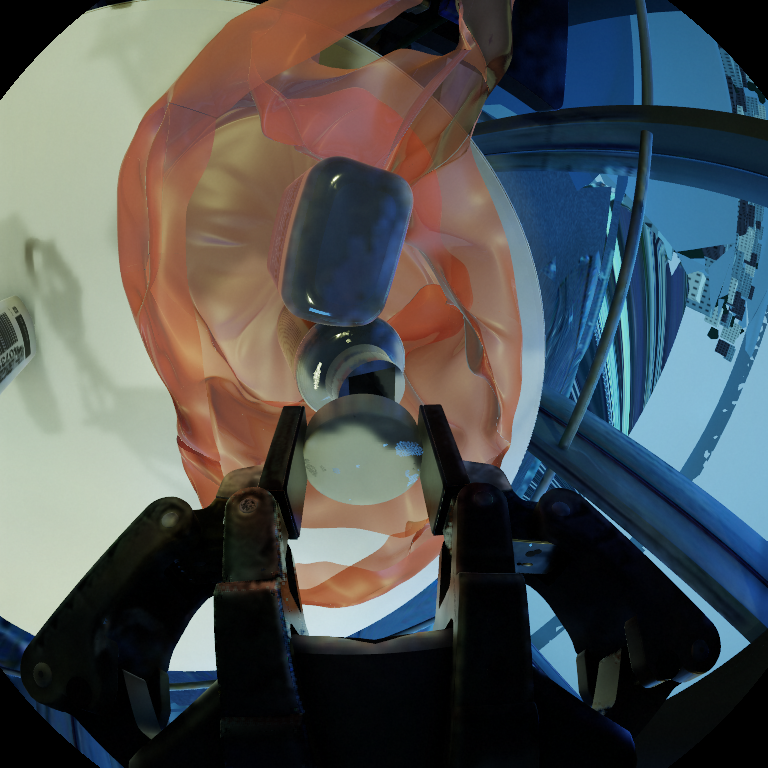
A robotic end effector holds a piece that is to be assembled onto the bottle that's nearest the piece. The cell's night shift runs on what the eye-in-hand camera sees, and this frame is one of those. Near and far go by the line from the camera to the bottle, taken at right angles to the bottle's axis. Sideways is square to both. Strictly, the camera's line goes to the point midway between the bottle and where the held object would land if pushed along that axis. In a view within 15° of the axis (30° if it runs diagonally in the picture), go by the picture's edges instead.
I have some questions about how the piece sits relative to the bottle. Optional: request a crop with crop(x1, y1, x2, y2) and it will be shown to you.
crop(220, 270, 450, 500)
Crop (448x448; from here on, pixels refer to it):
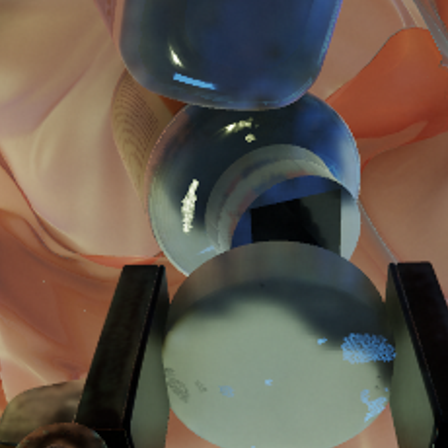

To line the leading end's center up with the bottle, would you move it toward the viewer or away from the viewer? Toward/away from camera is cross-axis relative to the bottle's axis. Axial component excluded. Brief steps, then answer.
Leading end at (277, 338), bottle at (297, 240)
Gap along the axis ≈ 28.5 mm
Pushed straight on, it lands at (226, 256)
Its miss has a component of 29.3 px toward the viewer
Scale that way ≈ 3.71 px/mm
Offset = 29.3 / 3.71 = 7.9 mm
Answer: Away

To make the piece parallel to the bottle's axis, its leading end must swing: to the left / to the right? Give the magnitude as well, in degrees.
Left, 17°

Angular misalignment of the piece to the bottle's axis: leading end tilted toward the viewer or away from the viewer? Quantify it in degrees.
Away, 12°

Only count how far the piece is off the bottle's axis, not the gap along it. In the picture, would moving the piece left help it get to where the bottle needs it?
No

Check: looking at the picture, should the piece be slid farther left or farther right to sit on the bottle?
Farther right

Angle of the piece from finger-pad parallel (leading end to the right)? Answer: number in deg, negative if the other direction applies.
0
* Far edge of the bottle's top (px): (326, 284)
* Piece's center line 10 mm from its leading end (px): (278, 375)
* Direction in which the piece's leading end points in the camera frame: [-0.08, -0.47, 0.88]
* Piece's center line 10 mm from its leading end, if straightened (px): (300, 374)
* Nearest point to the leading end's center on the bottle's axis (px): (359, 315)
